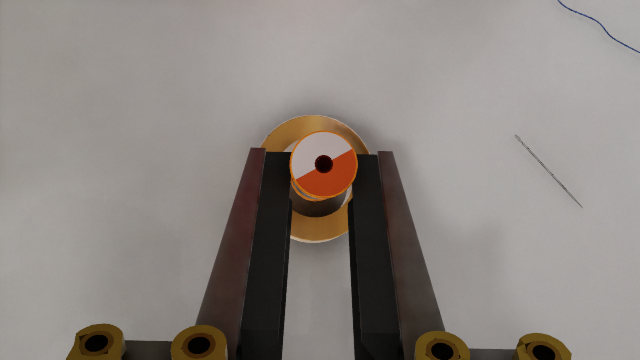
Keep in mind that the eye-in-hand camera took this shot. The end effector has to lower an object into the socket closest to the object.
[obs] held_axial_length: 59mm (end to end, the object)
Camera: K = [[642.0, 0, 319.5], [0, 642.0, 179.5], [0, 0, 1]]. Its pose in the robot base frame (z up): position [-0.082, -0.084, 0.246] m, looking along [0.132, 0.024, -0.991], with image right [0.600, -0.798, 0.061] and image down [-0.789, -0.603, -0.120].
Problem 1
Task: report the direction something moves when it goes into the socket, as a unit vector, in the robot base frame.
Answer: [0.00, 0.00, -1.00]
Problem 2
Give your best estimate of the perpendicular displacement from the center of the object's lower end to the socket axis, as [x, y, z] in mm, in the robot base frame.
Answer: [-0.1, 0.3, 0.0]
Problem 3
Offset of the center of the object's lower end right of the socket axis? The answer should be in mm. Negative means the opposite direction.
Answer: 0.3
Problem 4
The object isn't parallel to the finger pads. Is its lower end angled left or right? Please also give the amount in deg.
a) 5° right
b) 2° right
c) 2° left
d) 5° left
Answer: c
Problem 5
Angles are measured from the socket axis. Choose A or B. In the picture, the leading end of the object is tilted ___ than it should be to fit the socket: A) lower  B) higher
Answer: B
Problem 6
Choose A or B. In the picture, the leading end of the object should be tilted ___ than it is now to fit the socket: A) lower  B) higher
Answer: A
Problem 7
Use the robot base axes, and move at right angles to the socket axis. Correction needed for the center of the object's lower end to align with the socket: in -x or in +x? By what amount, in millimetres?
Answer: -x, 0.1 mm
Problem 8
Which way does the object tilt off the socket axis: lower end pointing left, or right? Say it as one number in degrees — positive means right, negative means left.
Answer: 1
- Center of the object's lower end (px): (315, 175)
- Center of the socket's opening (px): (314, 177)
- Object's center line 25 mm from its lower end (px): (318, 171)
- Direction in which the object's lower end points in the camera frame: [-0.04, 0.05, 1.00]
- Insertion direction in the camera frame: [-0.06, 0.12, 0.99]
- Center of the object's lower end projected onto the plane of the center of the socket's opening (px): (314, 177)
